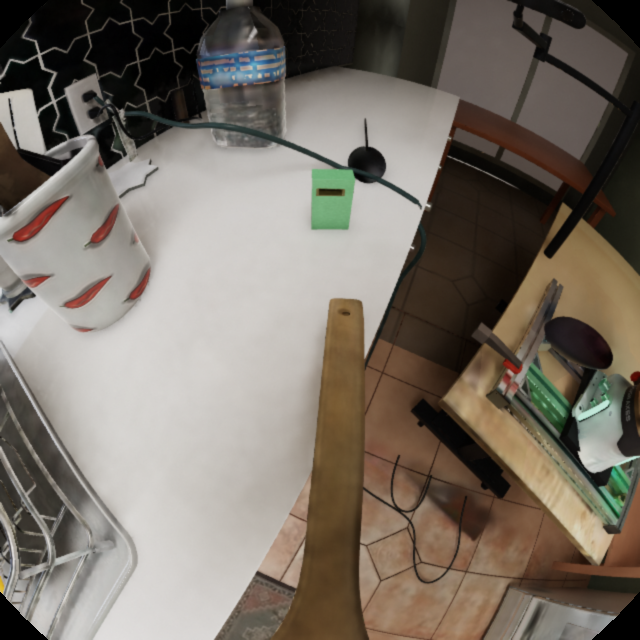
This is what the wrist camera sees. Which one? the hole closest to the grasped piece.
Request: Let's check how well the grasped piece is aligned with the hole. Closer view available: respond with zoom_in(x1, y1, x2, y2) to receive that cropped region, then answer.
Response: zoom_in(130, 120, 420, 410)
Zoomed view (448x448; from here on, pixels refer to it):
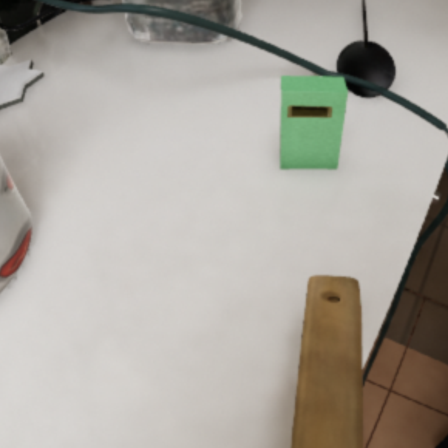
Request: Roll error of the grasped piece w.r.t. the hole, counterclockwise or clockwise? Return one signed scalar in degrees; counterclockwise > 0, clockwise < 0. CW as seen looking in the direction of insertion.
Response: 3
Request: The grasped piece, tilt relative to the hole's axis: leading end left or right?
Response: right
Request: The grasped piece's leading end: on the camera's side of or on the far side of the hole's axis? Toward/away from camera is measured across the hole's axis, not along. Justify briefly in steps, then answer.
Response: Leading end at [333, 280], hole at [309, 111]
Gap along the axis ≈ 153.4 mm
Pushed straight in, it lands at [310, 107]
Its miss has a component of 3.9 px towards the camera
Scale that way ≈ 1.12 px/mm
Offset = 3.9 / 1.12 = 3.5 mm
Answer: camera's side
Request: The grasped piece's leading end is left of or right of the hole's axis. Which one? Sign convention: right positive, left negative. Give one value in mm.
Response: 0.7
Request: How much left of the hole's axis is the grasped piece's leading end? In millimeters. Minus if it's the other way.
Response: -0.7
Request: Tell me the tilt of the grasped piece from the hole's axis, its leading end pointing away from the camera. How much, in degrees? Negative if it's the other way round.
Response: 27
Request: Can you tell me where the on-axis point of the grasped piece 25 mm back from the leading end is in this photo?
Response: [332, 308]
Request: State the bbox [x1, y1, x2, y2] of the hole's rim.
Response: [291, 106, 328, 116]
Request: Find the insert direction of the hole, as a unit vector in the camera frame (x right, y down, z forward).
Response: [-0.05, -0.85, 0.52]
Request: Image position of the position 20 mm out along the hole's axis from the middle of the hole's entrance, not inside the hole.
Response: [312, 127]
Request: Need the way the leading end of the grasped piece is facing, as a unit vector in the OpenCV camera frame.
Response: [0.09, -0.55, 0.83]
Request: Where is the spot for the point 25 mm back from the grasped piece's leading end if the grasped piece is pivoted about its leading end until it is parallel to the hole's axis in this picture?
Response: [338, 324]
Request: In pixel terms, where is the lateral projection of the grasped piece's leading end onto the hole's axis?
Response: [332, 284]
